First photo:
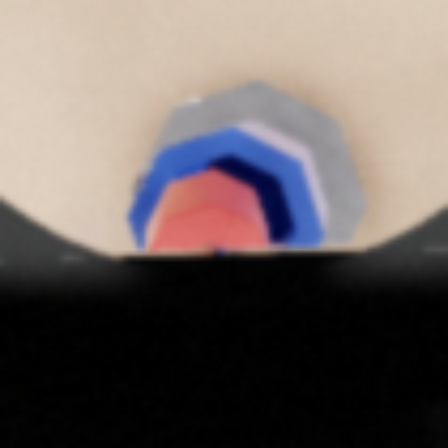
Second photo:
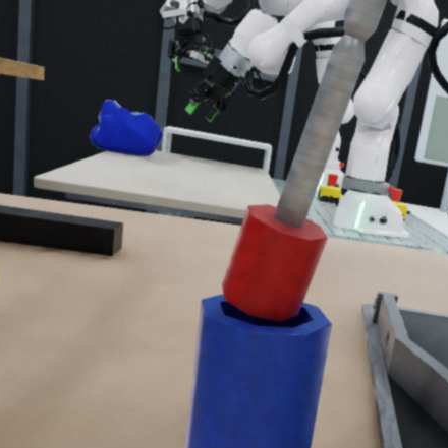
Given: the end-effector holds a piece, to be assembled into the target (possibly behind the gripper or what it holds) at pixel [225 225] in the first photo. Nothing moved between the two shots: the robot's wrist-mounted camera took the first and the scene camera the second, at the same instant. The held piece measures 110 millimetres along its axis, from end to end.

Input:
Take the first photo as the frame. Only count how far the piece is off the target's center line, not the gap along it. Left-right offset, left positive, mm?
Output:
2.6 mm
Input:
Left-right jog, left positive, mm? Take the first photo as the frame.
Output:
-2.6 mm
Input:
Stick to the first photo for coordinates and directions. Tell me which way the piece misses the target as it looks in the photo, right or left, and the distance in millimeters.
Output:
Left, 2.6 millimeters
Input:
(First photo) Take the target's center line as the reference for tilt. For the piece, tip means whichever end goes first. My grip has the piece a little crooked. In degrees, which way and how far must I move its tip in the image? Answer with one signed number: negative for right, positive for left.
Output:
-4°
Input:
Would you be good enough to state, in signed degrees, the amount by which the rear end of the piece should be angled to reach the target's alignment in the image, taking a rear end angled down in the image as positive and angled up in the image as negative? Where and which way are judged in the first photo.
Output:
-12°
